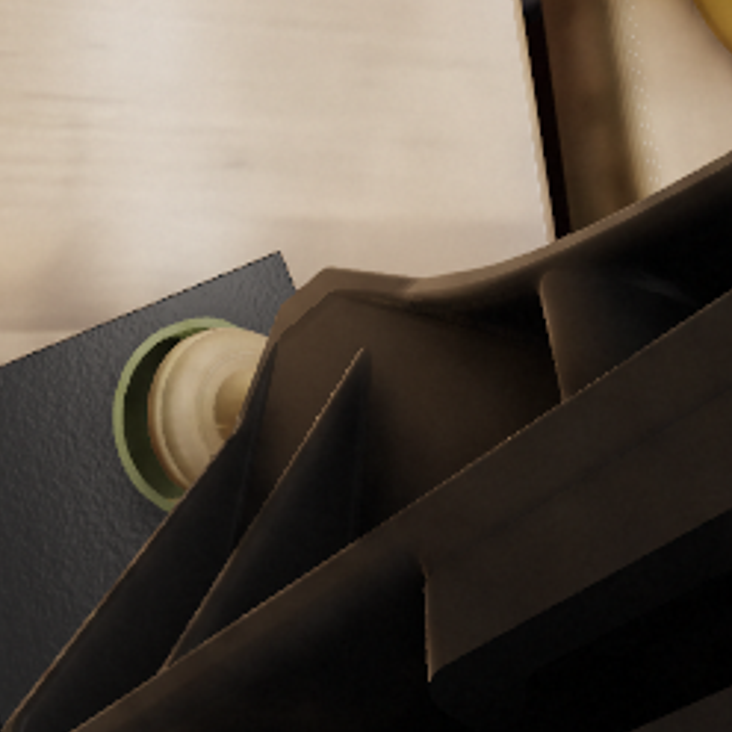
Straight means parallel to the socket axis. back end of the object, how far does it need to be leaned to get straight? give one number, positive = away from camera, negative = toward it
-9°

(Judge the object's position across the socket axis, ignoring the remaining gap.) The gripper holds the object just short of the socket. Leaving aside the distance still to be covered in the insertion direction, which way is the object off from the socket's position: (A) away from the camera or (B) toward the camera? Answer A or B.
A
